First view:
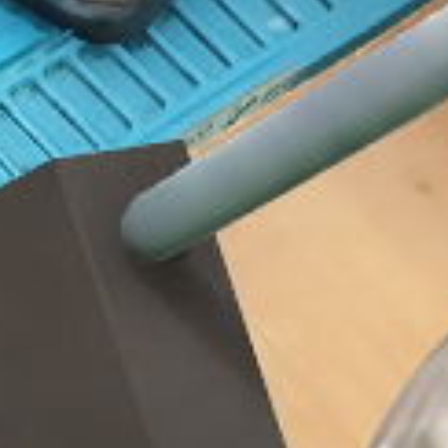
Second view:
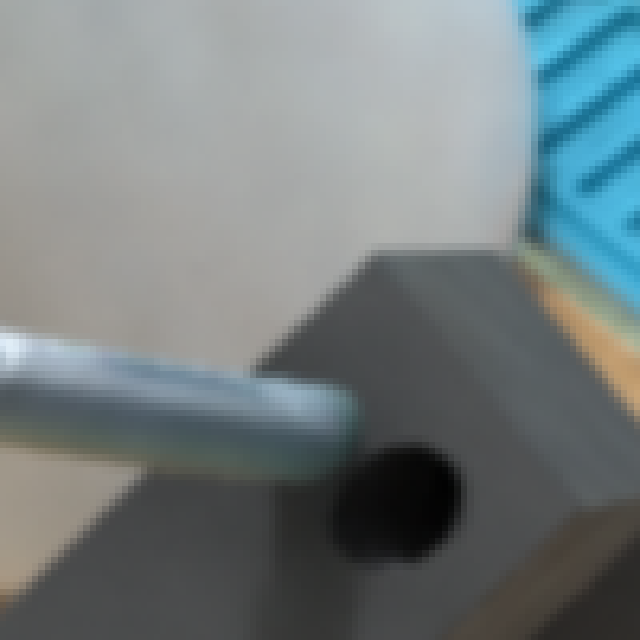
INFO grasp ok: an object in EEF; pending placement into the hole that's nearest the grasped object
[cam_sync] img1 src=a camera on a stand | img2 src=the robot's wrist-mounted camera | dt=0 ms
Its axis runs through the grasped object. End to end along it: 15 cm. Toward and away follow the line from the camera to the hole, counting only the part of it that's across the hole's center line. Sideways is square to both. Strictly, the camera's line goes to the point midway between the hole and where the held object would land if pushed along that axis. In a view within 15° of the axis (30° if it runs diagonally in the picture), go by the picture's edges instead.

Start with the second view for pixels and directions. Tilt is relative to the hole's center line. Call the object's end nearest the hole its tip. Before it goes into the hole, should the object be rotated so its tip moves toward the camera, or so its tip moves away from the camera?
It should be rotated so its tip moves toward the camera.

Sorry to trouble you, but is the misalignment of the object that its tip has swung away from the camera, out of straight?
Yes

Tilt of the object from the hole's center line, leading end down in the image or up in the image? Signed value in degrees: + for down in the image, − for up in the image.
5.5

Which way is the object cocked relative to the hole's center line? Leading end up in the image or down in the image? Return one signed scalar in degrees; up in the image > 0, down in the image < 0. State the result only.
-5.5

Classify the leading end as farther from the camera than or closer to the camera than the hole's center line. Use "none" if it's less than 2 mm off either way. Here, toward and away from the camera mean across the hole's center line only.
Farther

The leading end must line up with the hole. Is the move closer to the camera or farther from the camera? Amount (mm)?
3 mm closer
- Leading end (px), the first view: [133, 238]
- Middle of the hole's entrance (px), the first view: [165, 227]
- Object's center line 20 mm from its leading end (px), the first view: [277, 150]
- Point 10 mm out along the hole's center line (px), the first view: [241, 192]
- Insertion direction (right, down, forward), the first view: [-0.73, 0.15, 0.67]
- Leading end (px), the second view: [325, 437]
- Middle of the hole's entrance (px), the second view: [395, 507]
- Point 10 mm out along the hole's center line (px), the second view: [335, 519]
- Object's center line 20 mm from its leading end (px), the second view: [198, 415]
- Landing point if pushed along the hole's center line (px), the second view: [328, 437]
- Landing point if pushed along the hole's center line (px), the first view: [130, 240]

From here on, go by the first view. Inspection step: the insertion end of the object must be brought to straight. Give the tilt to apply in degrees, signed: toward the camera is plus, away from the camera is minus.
3.2°

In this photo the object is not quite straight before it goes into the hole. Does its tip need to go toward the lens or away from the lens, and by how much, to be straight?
Toward the lens, 3.2°
